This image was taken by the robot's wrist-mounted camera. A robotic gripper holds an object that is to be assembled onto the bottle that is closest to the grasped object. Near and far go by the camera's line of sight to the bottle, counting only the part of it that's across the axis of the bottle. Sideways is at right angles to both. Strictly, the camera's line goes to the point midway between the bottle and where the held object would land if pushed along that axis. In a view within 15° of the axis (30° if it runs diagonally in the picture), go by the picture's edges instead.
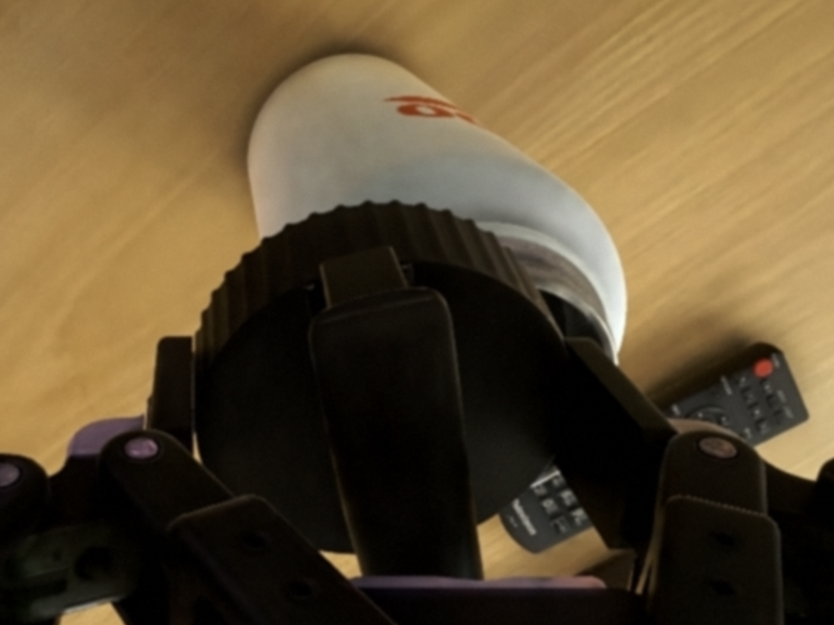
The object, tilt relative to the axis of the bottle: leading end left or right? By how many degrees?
Right, 5°
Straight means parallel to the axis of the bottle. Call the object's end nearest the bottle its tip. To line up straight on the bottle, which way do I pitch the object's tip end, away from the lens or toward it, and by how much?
Away from the lens, 8°
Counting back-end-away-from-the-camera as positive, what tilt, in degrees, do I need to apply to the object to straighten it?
-8 degrees
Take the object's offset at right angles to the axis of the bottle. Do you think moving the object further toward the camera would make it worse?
Yes
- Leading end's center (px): [365, 358]
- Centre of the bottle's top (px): [490, 395]
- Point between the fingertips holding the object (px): [364, 365]
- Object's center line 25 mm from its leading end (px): [386, 441]
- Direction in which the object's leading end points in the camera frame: [-0.02, -0.59, 0.80]
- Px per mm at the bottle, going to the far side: 3.7
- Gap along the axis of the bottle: 17 mm
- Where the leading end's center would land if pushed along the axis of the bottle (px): [352, 324]
